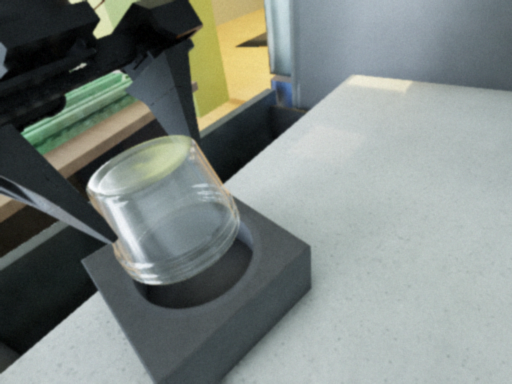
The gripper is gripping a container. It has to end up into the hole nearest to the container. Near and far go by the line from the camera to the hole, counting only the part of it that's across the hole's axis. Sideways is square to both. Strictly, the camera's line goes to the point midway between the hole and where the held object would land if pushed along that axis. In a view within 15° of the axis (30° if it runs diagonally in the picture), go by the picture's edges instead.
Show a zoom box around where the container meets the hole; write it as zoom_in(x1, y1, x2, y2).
zoom_in(70, 110, 330, 370)
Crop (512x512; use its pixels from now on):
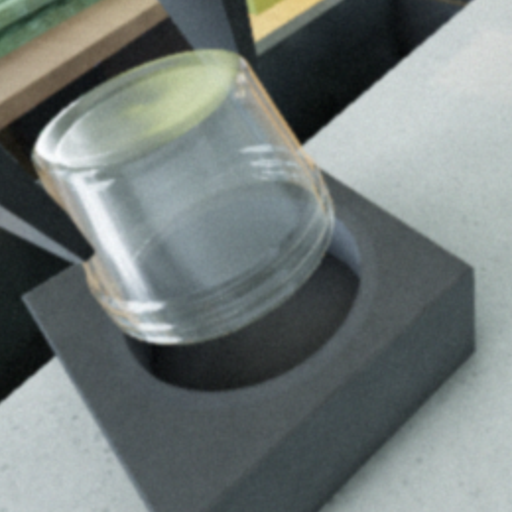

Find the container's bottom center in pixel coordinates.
[225, 250]

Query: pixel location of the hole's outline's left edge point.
[123, 332]

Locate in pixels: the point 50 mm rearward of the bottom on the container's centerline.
[160, 136]

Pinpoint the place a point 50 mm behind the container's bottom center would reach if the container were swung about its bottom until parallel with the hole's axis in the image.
[180, 140]

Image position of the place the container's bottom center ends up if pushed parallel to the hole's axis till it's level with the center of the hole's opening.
[231, 265]

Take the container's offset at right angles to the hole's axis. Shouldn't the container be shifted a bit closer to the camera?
Yes

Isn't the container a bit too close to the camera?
No

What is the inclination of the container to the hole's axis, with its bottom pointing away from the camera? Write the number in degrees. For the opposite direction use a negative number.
-8

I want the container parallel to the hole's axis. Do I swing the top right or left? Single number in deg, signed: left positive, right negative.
-6

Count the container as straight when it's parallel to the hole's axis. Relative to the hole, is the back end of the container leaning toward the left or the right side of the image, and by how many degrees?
Toward the left side, 6 degrees
